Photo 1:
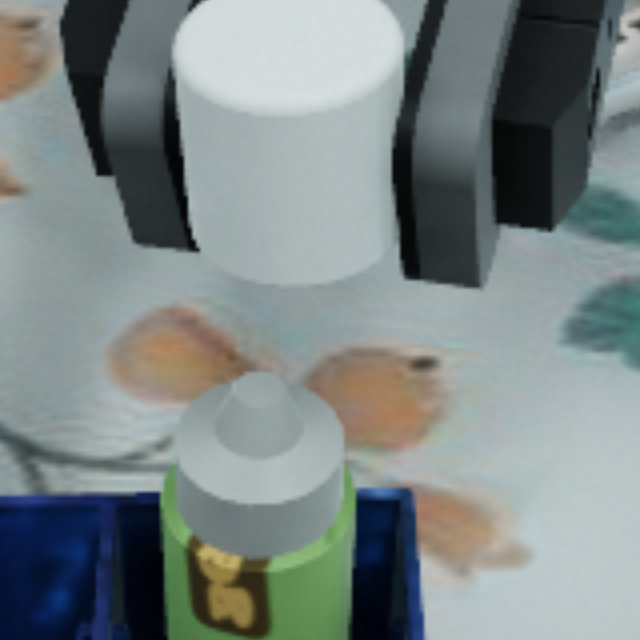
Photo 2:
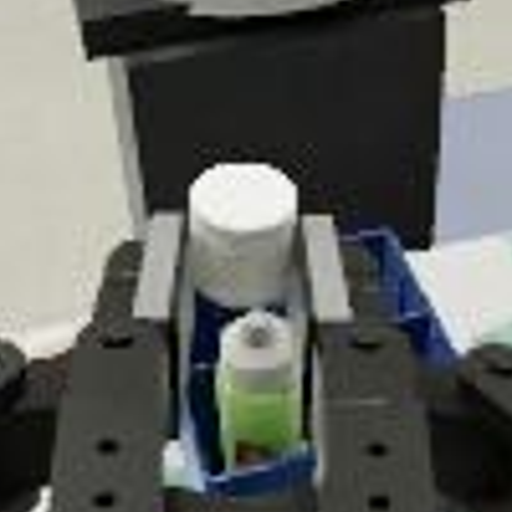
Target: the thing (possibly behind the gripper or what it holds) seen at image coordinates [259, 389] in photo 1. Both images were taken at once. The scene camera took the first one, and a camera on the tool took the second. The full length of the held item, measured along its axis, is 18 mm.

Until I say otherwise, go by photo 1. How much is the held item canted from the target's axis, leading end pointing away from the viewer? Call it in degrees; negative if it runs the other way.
-2
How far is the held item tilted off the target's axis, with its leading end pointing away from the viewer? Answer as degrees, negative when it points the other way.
-2
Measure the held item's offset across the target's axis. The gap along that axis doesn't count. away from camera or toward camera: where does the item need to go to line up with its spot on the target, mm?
toward camera, 4.3 mm
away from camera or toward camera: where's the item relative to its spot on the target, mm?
away from camera, 4.3 mm
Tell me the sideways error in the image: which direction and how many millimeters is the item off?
Right, 3.1 mm
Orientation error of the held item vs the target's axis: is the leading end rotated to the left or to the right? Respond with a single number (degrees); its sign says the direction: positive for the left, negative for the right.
-4
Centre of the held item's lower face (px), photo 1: (298, 218)
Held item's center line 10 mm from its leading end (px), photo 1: (292, 121)
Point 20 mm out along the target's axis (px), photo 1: (260, 216)
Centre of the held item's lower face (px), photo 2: (242, 273)
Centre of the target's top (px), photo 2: (257, 318)
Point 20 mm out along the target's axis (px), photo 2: (252, 238)
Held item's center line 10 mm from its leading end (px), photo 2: (243, 231)
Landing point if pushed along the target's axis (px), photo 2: (246, 337)
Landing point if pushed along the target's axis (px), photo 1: (295, 354)
